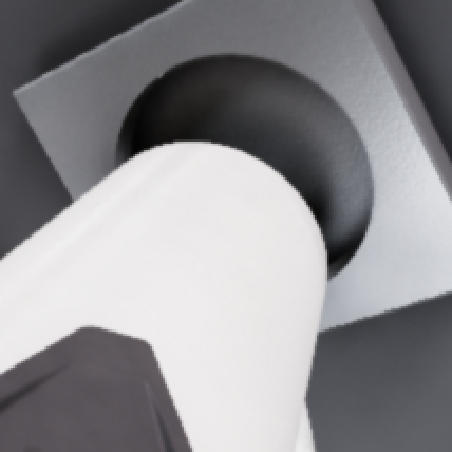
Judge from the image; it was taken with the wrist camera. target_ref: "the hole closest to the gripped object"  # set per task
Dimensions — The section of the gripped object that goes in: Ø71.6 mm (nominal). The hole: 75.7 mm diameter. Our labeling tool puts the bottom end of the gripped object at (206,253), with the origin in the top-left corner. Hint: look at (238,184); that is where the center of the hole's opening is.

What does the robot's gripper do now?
Shift the gripped object 7.4 mm to the right and 20.0 mm toward the top of the picture. Then push it straight in.
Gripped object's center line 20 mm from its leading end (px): (185,287)
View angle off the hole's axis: 27.4°
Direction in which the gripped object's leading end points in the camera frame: [0.29, -0.34, 0.89]
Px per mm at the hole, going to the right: 3.4
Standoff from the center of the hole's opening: 6.0 mm
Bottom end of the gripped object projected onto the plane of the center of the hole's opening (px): (213,243)
